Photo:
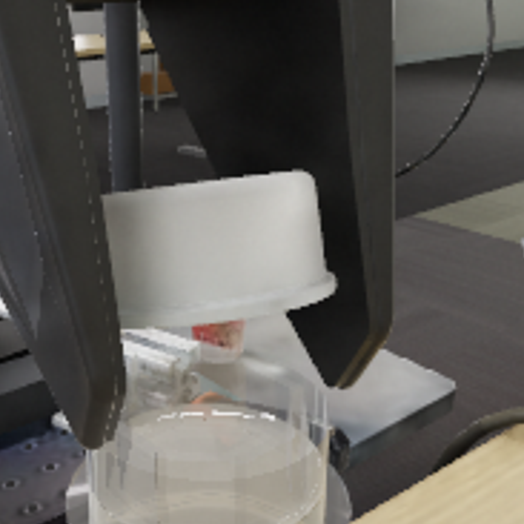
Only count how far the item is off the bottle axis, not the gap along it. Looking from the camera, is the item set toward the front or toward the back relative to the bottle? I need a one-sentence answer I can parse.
It is set toward the back.

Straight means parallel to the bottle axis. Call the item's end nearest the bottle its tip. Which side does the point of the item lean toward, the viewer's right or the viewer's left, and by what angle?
The viewer's right, 6°

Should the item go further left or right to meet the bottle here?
right

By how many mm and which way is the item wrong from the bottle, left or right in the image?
0.8 mm left

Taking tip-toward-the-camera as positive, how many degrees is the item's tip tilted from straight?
15 degrees

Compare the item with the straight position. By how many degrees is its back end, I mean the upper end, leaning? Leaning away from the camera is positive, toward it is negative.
+15°

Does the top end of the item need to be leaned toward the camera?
Yes
